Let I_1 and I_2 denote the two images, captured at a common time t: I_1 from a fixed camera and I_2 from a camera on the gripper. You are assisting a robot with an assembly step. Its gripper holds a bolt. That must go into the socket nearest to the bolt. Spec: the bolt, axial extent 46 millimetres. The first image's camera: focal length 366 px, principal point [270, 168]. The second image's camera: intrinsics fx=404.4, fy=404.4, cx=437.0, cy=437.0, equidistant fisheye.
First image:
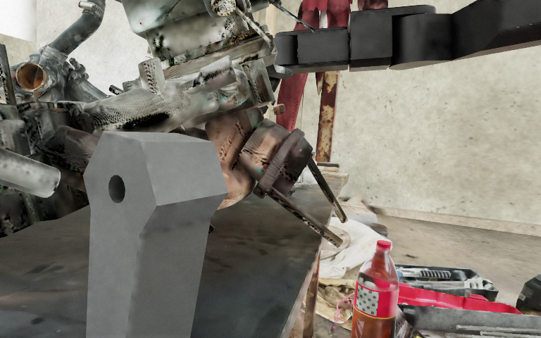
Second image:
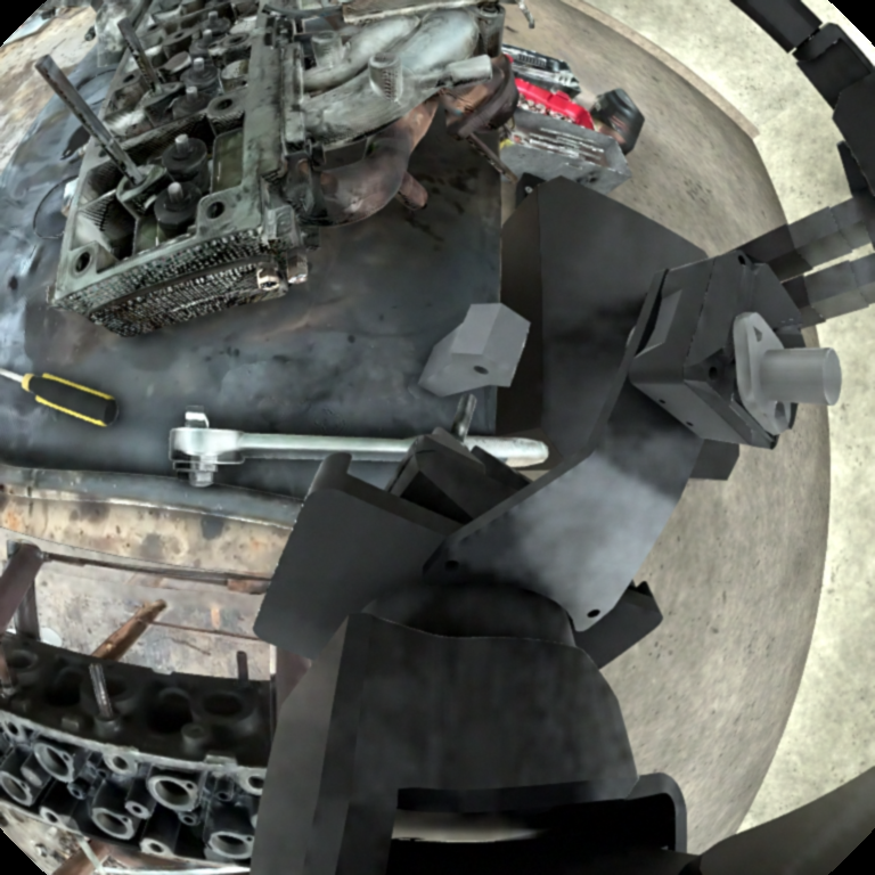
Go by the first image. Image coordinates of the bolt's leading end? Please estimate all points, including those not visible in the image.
[52, 183]
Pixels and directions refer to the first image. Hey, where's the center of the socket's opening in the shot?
[116, 189]
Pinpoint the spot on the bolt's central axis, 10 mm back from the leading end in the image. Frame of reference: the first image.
[13, 170]
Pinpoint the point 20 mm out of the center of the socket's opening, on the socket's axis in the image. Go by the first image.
[49, 197]
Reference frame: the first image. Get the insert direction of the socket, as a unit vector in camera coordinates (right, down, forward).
[0.54, -0.06, 0.84]
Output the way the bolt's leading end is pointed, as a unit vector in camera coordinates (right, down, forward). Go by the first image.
[0.52, 0.37, 0.77]
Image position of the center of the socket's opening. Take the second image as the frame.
[481, 370]
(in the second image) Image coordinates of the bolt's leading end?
[468, 398]
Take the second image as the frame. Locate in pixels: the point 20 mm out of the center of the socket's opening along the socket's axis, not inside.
[467, 403]
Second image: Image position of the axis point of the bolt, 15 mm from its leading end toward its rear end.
[462, 420]
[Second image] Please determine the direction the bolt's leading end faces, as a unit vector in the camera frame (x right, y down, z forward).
[0.26, -0.75, 0.60]
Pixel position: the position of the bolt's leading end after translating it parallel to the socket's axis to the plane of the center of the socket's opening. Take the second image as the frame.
[481, 367]
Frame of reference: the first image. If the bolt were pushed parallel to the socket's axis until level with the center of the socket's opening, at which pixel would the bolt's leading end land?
[114, 178]
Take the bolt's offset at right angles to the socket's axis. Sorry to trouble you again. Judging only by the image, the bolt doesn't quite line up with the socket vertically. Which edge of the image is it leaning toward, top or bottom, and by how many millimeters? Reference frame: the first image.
Top, 3.5 mm
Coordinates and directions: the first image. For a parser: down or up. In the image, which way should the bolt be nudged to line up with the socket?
down
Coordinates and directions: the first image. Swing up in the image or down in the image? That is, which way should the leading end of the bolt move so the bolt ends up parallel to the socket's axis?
Up
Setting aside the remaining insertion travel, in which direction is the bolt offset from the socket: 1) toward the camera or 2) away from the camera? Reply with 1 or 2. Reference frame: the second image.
1
